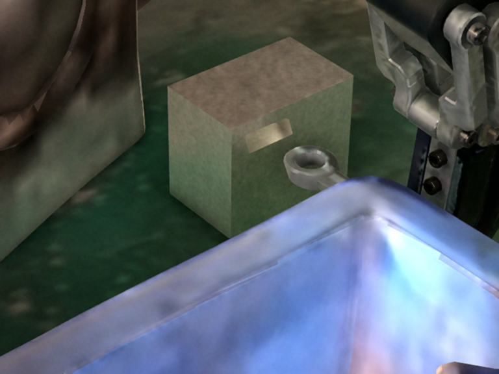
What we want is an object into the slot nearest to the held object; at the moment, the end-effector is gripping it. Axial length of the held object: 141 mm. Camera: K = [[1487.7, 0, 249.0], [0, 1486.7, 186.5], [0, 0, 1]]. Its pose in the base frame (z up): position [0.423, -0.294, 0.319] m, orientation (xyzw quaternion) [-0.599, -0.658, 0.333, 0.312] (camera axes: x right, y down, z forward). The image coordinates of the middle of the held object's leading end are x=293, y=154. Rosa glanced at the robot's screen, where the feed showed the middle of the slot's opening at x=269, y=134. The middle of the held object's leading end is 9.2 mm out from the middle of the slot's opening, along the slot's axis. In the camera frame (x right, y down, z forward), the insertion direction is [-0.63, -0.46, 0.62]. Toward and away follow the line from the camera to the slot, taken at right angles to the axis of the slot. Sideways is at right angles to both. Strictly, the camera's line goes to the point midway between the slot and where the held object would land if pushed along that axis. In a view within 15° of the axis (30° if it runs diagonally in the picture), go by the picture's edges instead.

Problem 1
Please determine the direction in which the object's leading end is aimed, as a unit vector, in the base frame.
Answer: [-0.70, -0.72, 0.01]

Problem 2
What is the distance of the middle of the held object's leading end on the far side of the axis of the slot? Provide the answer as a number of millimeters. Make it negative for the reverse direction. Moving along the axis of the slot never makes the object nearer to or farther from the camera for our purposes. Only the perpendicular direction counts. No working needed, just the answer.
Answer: 6

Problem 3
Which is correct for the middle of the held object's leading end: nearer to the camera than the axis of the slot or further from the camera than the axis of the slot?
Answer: further

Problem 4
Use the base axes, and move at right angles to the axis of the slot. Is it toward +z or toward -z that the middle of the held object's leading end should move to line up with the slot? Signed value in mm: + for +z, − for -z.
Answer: 5

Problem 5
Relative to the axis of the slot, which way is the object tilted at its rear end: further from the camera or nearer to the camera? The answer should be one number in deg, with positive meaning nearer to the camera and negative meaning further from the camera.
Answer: -1

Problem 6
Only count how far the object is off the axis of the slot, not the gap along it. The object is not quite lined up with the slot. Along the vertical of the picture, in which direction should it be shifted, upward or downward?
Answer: Upward

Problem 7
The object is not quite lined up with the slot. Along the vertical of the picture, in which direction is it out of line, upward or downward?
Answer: Downward

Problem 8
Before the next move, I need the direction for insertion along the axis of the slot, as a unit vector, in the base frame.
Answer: [-0.71, -0.70, 0.00]
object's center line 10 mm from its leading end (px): x=313, y=167
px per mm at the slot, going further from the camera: 1.8
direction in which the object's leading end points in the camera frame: [-0.65, -0.46, 0.60]
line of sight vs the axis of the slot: 51°
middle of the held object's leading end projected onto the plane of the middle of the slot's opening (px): x=276, y=142
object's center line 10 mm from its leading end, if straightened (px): x=313, y=167
